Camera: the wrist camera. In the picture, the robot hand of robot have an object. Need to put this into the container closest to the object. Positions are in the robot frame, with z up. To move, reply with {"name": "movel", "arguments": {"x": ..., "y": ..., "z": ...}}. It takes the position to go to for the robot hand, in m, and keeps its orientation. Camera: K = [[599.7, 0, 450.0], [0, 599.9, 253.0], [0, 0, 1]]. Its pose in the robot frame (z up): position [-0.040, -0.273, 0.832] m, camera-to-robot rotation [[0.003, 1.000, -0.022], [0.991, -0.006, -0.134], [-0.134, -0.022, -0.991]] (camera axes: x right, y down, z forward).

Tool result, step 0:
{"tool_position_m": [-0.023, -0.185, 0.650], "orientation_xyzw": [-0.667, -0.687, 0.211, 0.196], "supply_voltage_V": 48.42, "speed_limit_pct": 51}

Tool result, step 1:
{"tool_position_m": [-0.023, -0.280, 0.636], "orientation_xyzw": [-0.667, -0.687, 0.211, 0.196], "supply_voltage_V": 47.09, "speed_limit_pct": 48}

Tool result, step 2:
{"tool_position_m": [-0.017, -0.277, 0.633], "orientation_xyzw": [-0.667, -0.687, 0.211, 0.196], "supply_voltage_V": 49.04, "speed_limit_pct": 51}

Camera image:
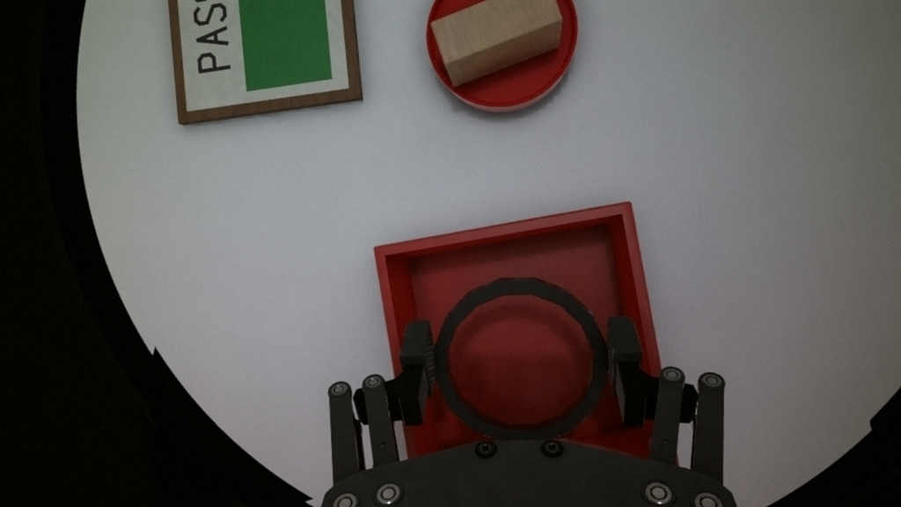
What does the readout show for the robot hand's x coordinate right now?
-0.017

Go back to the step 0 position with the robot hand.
{"name": "movel", "arguments": {"x": -0.023, "y": -0.185, "z": 0.650}}
